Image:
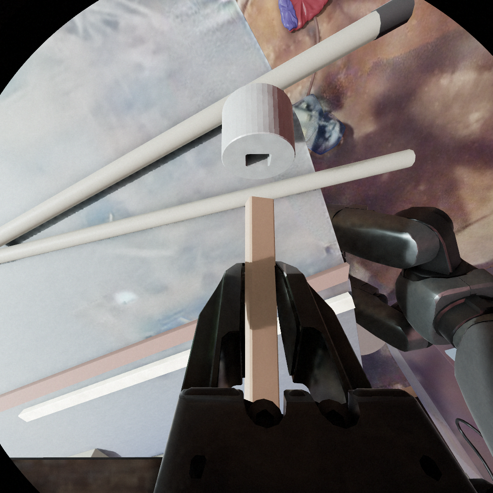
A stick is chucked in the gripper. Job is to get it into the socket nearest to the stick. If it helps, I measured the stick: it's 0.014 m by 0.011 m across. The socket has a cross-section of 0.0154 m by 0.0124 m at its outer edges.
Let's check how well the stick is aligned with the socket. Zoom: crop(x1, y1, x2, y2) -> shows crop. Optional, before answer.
crop(110, 90, 330, 310)
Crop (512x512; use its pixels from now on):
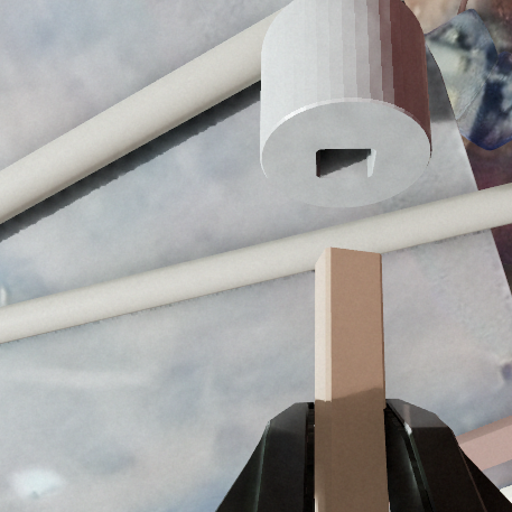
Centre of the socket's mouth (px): (345, 164)
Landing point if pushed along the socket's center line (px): (345, 154)
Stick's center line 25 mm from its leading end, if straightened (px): (350, 360)
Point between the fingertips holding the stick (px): (348, 412)
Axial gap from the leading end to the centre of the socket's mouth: 28.8 mm
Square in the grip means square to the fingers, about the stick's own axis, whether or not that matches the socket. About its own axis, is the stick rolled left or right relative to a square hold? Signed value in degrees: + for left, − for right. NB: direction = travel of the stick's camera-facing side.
-15
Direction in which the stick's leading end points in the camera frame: [0.00, -0.98, 0.21]
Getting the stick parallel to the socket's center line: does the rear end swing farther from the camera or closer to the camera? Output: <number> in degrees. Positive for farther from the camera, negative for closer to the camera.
+1
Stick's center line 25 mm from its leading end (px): (348, 359)
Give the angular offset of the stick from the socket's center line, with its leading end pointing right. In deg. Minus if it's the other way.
+1
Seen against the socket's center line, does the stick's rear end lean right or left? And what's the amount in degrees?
1 degree left
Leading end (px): (347, 260)
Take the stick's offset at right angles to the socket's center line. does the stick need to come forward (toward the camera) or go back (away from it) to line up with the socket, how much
back, 4.1 mm
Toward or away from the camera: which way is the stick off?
Toward the camera
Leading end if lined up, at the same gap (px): (347, 266)
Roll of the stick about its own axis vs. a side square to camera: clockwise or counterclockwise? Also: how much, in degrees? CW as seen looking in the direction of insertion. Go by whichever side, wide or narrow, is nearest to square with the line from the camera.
19 degrees clockwise
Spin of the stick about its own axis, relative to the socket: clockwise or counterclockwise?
Clockwise
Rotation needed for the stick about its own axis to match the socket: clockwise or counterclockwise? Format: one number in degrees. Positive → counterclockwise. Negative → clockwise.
+16
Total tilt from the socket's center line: 2 degrees
